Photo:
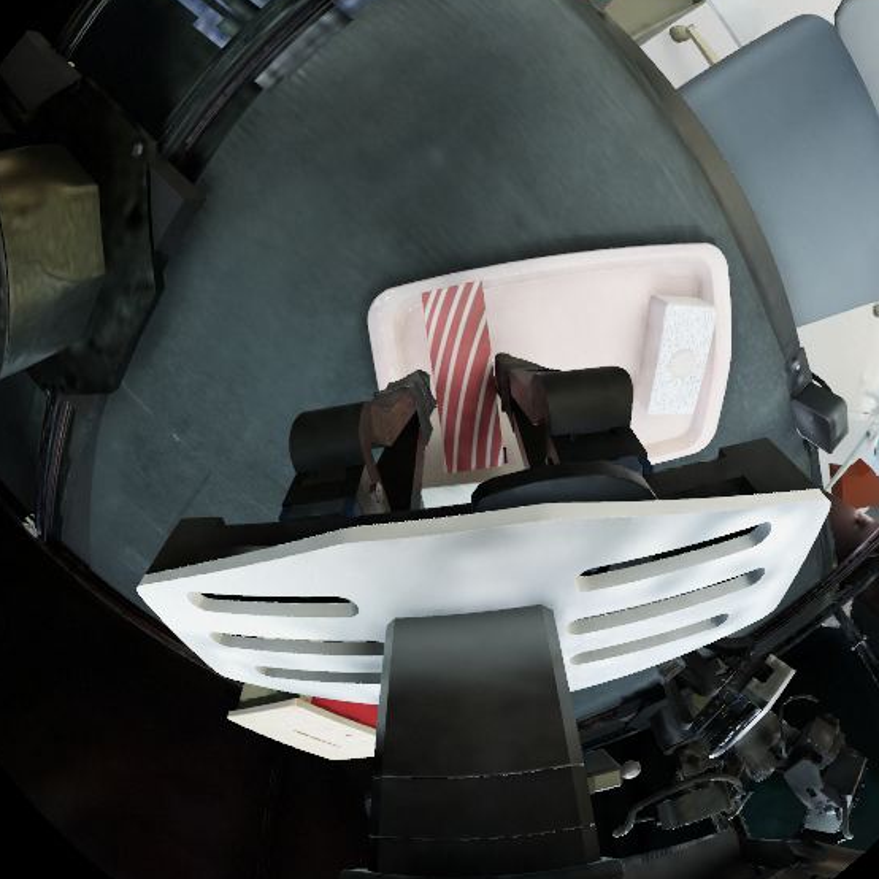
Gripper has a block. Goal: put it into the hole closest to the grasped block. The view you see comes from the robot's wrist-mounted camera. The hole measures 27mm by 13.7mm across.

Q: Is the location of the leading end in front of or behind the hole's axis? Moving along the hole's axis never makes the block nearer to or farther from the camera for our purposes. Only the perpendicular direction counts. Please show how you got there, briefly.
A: Leading end at (476, 465), hole at (479, 458)
Gap along the axis ≈ 6.2 mm
Pushed straight in, it lands at (477, 477)
Its miss has a component of 18.4 px toward the viewer
Scale that way ≈ 1.29 px/mm
Offset = 18.4 / 1.29 = 14.3 mm
Answer: In front
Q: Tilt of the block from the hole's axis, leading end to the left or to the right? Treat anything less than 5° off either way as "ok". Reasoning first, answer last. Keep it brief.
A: Leading end at (476, 465)
50 mm back along its center line: (459, 350)
If it were straight, that would be at (461, 357)
The difference has a component of 1.7 px to the left
At about 2.56 px/mm, that's 1.7 / 2.56 = 0.7 mm
Its rear end leans asin(0.7 / 50) = 1° that way, so its leading end points to the right
Answer: ok
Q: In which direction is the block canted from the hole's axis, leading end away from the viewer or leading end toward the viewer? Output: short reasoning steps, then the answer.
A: If it were straight, the block would be seen about 54° from end-on
It's seen about 71° from end-on
Its rear end leans 71 - 54 = 17° away from the viewer, so its leading end points toward the viewer
Answer: Toward
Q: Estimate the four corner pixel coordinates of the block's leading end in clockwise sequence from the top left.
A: (448, 465), (502, 457), (505, 465), (447, 474)
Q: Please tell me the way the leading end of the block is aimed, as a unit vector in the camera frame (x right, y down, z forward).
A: [0.14, 0.97, 0.20]
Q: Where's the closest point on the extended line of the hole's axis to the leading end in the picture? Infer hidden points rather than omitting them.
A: (477, 447)
